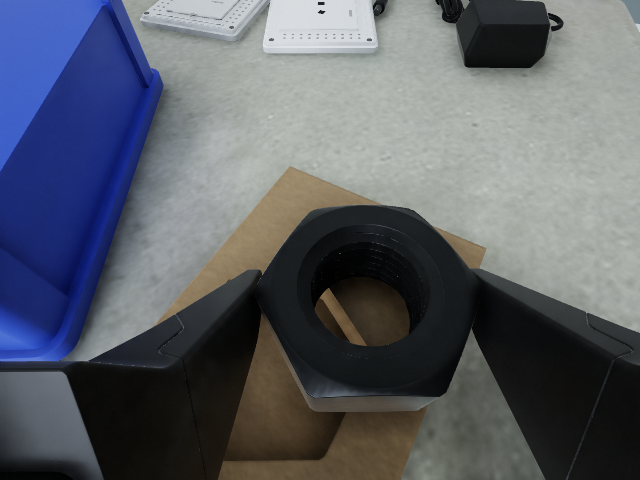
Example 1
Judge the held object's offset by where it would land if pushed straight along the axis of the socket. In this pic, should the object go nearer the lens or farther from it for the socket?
Nearer
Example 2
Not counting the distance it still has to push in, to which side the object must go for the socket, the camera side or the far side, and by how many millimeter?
To the camera side, 9.2 mm.
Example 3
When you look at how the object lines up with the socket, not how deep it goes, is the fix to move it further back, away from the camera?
No
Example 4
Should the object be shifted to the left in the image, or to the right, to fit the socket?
It should be shifted to the left.
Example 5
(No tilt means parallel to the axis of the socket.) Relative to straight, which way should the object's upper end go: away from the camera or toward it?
Its upper end should go away from the camera.
